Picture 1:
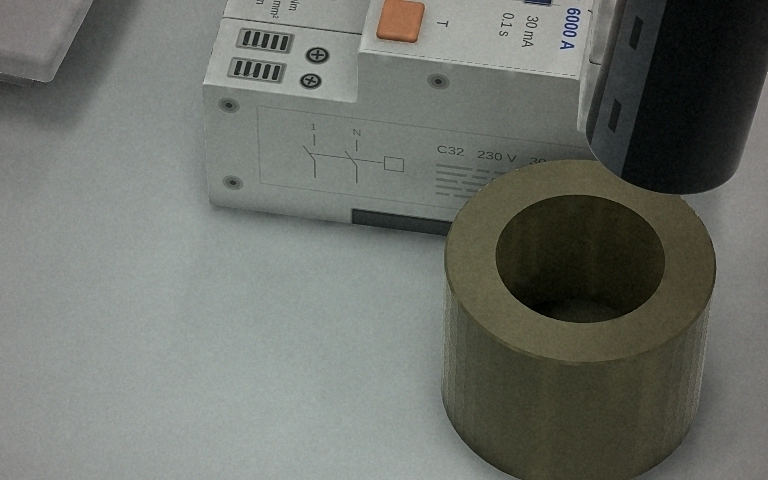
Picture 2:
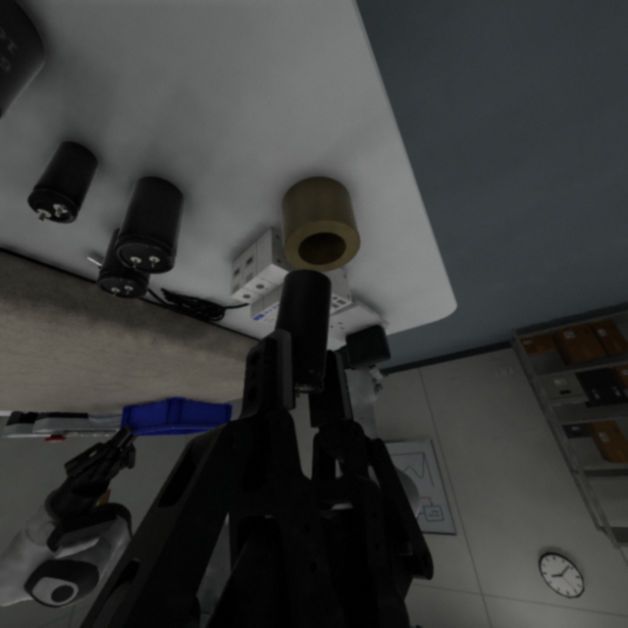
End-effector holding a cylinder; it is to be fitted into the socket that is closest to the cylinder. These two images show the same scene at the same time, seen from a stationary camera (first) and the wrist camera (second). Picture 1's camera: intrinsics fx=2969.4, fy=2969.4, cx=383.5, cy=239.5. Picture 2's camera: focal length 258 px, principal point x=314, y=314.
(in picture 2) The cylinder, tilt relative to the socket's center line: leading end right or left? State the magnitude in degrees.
Right, 11.4°

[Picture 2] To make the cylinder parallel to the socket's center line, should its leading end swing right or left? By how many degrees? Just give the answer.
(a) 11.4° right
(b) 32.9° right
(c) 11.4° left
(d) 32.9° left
c

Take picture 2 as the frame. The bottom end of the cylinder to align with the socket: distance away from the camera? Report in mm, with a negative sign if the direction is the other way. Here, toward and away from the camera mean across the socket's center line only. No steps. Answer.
7.8

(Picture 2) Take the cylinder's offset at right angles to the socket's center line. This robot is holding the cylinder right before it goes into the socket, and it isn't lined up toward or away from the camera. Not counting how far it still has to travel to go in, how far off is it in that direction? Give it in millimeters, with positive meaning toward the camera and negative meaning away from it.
+7.8 mm

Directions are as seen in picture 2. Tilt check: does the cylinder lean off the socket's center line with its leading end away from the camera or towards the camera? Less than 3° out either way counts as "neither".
neither
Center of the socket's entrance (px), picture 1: x=580, y=257
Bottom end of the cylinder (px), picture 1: x=662, y=146
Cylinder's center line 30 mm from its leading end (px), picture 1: x=696, y=20
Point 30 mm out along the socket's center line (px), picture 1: x=588, y=153
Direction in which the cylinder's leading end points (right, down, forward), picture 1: [-0.15, 0.75, 0.65]
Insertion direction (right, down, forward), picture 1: [0.00, 0.66, 0.75]
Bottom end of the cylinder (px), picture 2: x=307, y=282
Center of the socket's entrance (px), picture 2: x=322, y=249
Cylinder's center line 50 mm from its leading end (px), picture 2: x=297, y=362
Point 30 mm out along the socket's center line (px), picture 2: x=327, y=286
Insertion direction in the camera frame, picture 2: [-0.10, -0.89, 0.44]
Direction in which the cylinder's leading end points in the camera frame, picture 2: [0.10, -0.90, 0.42]
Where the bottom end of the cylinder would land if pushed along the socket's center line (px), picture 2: x=304, y=244
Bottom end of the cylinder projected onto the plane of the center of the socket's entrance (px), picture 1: x=650, y=251

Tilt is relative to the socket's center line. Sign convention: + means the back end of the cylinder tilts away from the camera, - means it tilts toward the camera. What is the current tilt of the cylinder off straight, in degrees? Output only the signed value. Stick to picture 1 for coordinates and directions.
+8.8

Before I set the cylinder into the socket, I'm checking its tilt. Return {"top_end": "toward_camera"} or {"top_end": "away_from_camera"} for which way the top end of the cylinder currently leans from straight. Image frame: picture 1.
{"top_end": "away_from_camera"}

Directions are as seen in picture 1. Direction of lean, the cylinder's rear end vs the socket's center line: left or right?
Right

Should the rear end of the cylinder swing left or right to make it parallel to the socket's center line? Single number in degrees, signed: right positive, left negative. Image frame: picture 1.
-7.3
